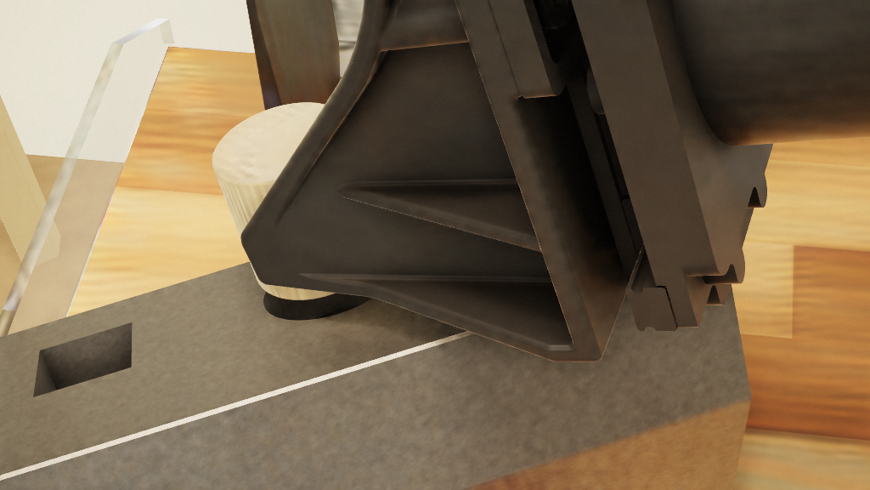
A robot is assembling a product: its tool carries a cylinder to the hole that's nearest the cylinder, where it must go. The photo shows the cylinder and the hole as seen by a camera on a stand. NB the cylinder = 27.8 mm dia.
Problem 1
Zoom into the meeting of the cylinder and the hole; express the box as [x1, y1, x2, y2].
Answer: [200, 90, 490, 380]
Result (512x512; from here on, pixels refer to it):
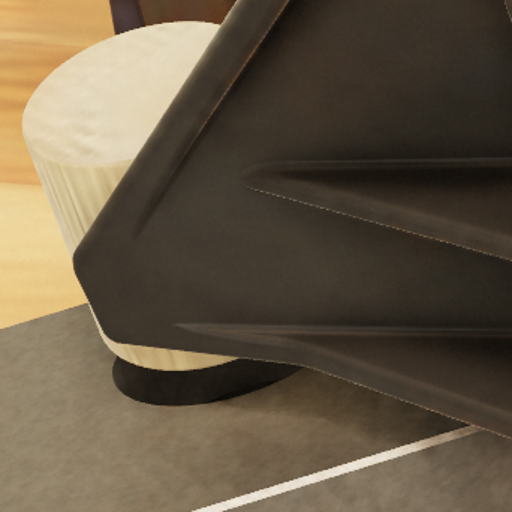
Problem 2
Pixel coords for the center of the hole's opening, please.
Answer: [229, 341]
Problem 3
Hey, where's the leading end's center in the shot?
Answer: [213, 295]
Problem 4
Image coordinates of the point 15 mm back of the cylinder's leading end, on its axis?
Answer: [177, 193]
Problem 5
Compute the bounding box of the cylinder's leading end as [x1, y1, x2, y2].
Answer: [100, 222, 327, 373]
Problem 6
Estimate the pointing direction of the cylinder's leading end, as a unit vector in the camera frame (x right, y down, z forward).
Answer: [0.23, 0.78, 0.58]
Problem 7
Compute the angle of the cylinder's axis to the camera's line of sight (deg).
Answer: 55
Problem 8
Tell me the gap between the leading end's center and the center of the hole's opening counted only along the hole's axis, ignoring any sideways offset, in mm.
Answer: 5
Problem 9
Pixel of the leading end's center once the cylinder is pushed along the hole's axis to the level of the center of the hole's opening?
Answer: [225, 335]
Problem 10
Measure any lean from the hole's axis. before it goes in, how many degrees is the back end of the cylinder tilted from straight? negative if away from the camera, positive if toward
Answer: +10°
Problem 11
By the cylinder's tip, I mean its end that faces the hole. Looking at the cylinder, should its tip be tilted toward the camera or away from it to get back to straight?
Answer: toward
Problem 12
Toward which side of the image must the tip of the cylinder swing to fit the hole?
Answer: Left
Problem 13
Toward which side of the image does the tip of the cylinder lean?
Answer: Right
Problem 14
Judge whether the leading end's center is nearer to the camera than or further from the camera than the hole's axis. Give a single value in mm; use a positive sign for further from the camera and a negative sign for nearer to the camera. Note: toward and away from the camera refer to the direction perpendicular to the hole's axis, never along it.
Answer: 2
